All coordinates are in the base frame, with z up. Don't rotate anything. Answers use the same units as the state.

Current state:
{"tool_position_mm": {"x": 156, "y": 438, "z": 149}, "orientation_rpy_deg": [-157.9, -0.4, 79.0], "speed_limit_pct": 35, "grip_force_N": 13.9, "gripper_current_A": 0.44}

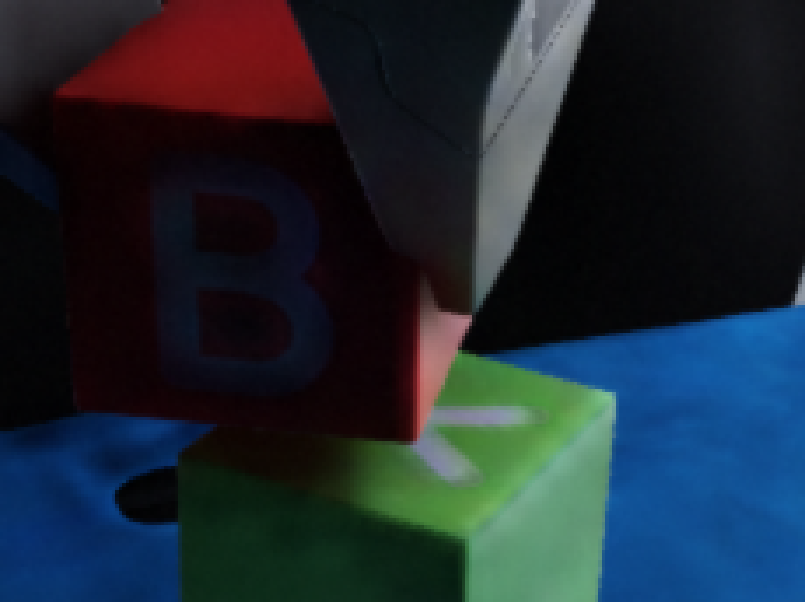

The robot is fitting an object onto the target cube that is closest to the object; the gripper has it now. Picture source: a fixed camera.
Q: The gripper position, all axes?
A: {"x": 156, "y": 438, "z": 149}
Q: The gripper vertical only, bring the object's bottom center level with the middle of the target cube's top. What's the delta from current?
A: {"x": 0, "y": 0, "z": -5}
